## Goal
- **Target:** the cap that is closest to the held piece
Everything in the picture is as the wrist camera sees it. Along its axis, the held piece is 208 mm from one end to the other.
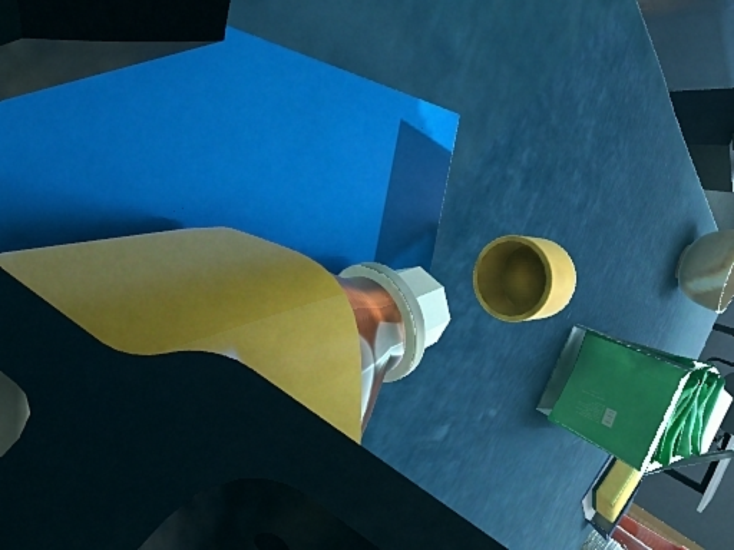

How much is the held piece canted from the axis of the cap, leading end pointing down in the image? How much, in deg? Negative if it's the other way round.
-13
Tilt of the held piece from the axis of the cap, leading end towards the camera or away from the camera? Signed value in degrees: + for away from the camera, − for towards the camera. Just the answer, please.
4
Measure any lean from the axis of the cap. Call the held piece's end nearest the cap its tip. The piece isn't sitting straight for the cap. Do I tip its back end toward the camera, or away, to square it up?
Away
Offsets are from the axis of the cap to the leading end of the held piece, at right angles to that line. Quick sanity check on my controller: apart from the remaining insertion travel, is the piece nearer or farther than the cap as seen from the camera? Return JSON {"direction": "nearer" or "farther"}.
{"direction": "farther"}
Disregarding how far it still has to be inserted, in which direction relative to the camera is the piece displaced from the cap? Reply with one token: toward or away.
away
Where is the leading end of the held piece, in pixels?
[416, 305]
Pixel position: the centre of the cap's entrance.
[509, 278]
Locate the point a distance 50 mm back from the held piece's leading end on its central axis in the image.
[272, 366]
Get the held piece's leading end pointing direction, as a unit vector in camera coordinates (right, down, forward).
[0.71, -0.22, 0.67]
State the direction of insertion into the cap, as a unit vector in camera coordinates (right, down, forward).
[0.78, 0.00, 0.63]
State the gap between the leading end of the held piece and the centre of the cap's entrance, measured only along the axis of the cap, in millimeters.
37.0 mm
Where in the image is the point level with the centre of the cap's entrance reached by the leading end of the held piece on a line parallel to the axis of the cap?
[486, 299]
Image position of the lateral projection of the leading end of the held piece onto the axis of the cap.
[438, 279]
